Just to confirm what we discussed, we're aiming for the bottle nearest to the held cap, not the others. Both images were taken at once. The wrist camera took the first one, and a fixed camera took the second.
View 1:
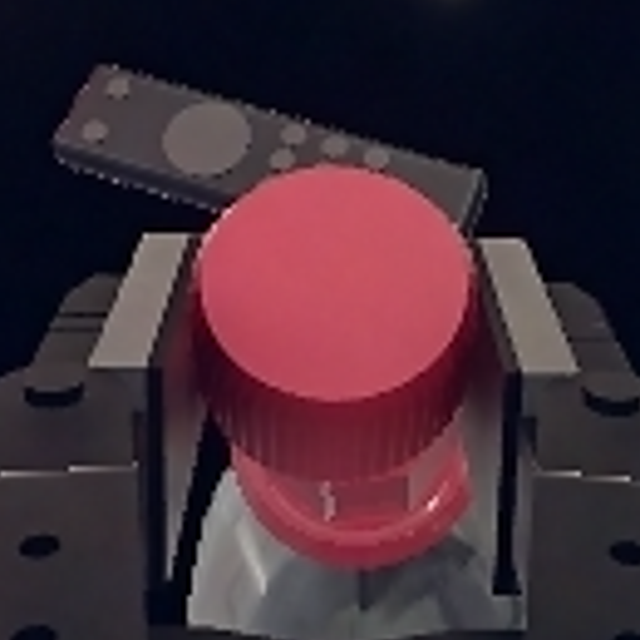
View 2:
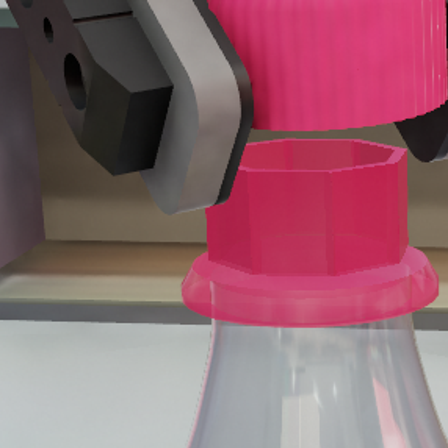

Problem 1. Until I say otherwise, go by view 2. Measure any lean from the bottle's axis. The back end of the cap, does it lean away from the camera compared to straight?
No
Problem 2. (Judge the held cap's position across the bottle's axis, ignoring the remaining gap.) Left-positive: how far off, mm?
-2.0 mm
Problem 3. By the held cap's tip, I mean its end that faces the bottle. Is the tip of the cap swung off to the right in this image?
Yes.
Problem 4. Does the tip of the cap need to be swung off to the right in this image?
No.
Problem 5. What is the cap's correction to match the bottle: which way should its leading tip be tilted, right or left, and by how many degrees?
Left, 1.9 degrees
